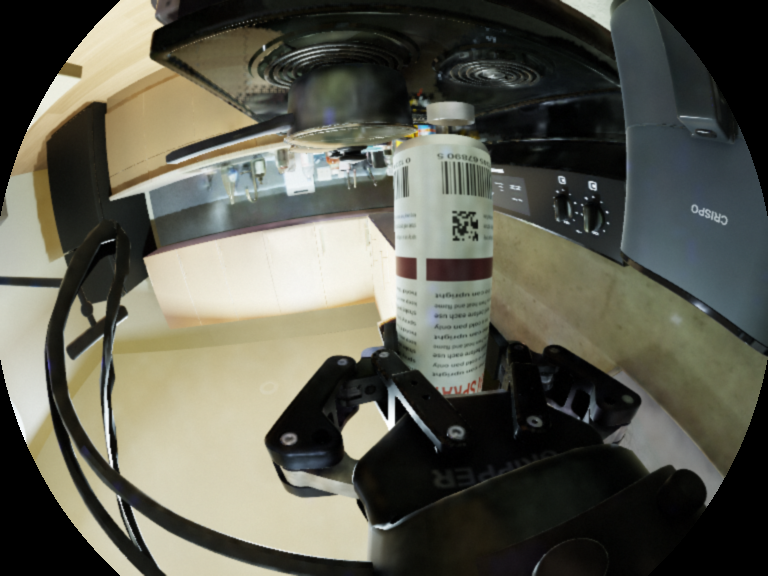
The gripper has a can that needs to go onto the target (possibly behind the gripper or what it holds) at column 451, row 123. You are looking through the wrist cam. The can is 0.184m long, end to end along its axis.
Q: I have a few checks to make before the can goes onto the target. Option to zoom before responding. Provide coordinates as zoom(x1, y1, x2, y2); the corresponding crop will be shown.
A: zoom(320, 70, 550, 300)
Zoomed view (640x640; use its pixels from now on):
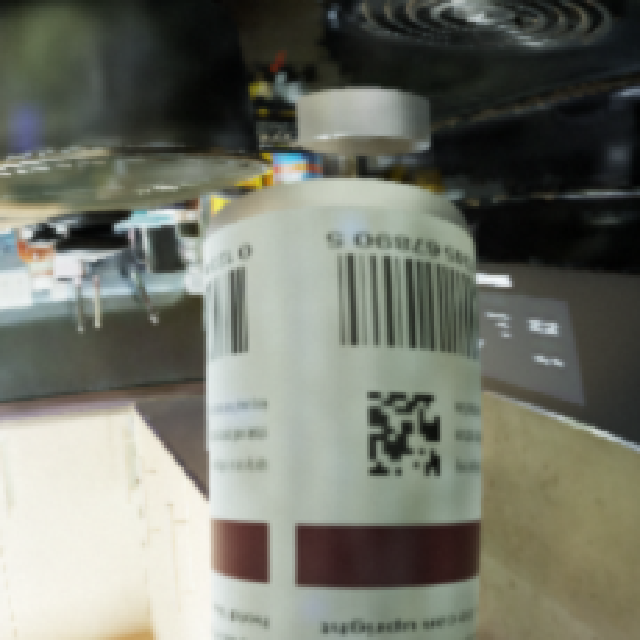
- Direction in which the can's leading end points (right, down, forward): [-0.02, -0.98, -0.19]
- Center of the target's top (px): (364, 147)
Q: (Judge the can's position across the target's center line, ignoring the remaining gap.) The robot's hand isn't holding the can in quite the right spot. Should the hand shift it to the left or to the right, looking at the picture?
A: It should shift it to the right.
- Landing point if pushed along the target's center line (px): (333, 147)
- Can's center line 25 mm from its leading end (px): (342, 341)
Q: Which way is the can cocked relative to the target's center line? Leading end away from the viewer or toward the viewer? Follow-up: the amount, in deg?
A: 15.0 deg away
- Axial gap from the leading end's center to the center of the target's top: 15 mm
